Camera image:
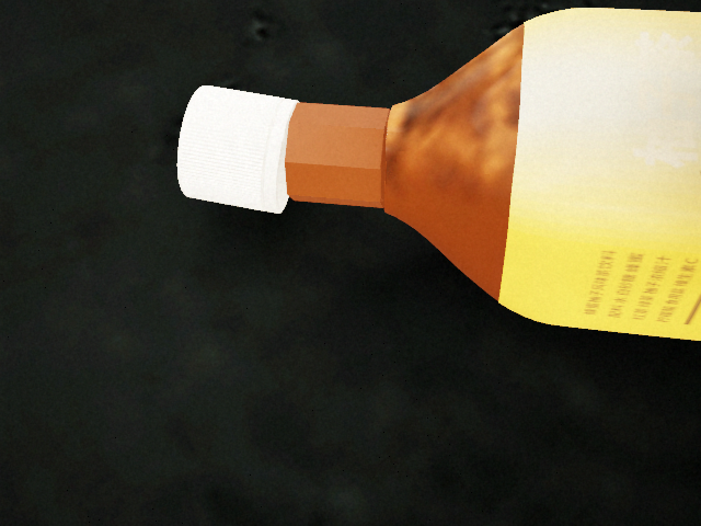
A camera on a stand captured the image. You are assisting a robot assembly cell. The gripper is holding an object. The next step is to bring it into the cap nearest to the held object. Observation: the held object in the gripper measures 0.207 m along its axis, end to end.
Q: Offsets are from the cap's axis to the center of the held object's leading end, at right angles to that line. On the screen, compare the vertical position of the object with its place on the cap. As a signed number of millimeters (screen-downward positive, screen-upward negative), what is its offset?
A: -1.6 mm

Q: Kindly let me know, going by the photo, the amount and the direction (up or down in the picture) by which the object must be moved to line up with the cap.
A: Down, 1.6 mm

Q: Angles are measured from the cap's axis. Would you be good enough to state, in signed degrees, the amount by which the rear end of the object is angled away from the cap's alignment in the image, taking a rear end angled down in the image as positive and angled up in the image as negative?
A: -5°

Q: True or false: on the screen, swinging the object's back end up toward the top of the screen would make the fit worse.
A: True

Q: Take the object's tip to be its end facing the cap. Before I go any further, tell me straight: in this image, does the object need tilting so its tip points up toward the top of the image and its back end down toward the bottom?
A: Yes

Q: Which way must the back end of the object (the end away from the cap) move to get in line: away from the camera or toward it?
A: Away from the camera

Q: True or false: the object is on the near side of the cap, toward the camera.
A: True

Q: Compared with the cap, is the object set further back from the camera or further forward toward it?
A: Further forward

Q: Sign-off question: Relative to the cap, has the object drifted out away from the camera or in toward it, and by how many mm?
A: In toward the camera, 18.0 mm
